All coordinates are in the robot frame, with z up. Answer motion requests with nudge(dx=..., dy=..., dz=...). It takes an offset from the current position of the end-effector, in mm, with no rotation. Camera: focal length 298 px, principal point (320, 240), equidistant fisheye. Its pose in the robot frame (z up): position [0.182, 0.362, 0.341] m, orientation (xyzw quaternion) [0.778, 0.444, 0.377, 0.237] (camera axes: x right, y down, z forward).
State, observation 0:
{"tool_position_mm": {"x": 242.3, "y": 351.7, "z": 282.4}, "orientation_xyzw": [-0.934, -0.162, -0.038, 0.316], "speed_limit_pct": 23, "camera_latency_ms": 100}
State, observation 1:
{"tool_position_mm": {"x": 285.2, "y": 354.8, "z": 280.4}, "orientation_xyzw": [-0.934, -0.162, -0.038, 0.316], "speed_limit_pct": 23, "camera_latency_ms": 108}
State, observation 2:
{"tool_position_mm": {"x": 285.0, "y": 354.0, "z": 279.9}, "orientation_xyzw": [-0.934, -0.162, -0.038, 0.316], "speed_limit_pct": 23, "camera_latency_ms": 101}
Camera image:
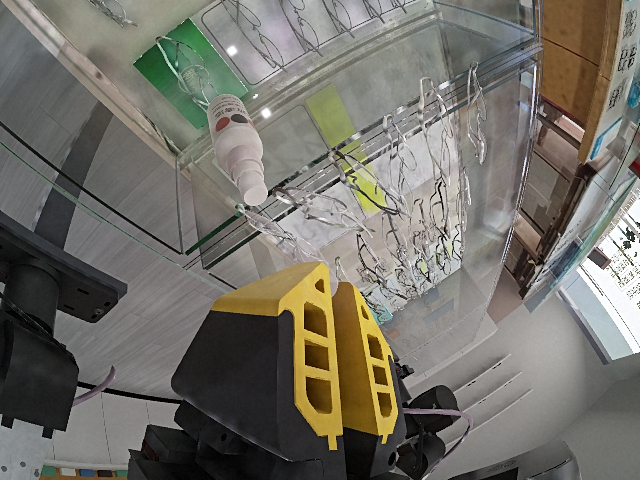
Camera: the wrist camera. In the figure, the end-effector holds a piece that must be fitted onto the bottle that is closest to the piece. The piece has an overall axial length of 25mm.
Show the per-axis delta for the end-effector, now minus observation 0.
{"x": 42.7, "y": 2.3, "z": -2.5}

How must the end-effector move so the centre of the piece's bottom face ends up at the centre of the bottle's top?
nudge(dx=-18.3, dy=-5.6, dz=-29.6)

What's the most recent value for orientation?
[-0.934, -0.162, -0.038, 0.316]

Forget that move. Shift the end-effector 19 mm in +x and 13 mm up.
nudge(dx=19.0, dy=0.0, dz=13.0)
